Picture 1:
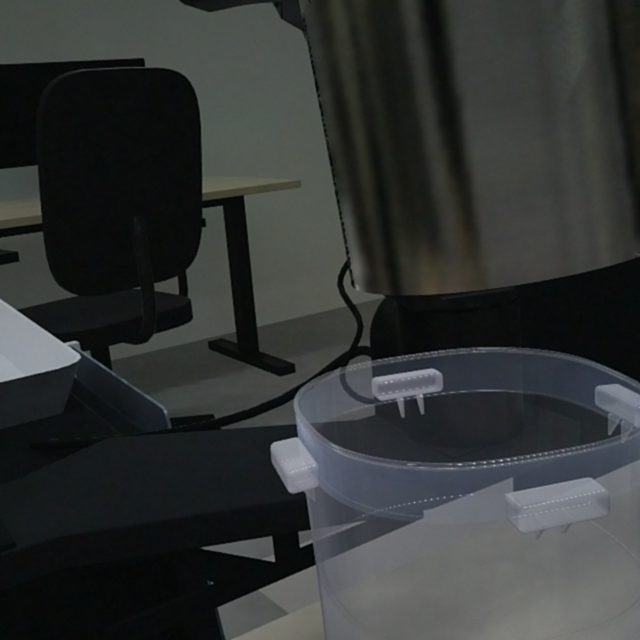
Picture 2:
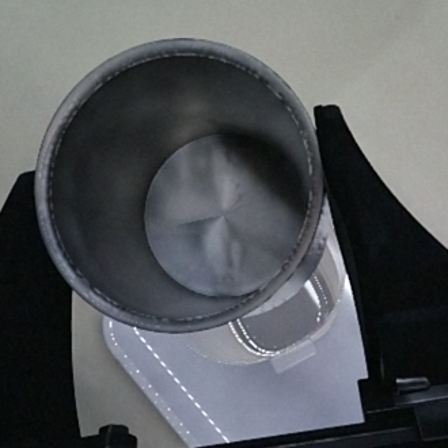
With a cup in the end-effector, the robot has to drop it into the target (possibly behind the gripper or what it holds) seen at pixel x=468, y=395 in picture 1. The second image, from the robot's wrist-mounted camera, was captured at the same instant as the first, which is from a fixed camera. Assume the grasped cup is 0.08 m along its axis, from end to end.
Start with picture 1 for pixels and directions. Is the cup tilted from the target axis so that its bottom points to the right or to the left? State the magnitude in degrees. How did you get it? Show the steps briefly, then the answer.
Bottom at [507, 255]
50 mm back along its center line: [472, 19]
If it were straight, that would be at [500, 15]
The difference has a component of 27.8 px to the left
At about 4.95 px/mm, that's 27.8 / 4.95 = 5.6 mm
Its top leans asin(5.6 / 50) = 6° that way, so its bottom points to the right
Answer: right, 6°

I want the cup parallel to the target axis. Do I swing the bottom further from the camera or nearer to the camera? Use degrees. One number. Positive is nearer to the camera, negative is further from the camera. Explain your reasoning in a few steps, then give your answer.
If it were straight, the cup would be seen about 80° from end-on
It's seen about 81° from end-on
Its top leans 81 - 80 = 1° further from the camera, so its bottom points nearer to the camera
Answer: -1

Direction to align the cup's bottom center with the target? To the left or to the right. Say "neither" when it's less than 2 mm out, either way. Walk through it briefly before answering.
Bottom at [507, 255], target at [468, 395]
Gap along the axis ≈ 32.0 mm
Pushed straight in, it lands at [512, 394]
Its miss has a component of 43.9 px to the right
Scale that way ≈ 4.47 px/mm
Offset = 43.9 / 4.47 = 9.8 mm
Answer: left
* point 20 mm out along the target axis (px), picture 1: [464, 310]
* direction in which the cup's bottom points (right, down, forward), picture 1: [0.19, 0.96, 0.20]
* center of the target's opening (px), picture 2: [243, 260]
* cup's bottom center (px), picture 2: [230, 218]
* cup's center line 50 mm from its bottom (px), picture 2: [200, 200]
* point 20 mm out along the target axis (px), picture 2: [235, 252]
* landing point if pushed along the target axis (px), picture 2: [243, 236]

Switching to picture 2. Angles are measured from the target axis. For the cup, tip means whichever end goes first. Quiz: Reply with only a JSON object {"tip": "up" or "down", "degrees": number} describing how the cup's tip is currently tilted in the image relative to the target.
{"tip": "up", "degrees": 6}

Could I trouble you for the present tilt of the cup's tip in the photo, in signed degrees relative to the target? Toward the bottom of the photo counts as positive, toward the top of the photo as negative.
-6°
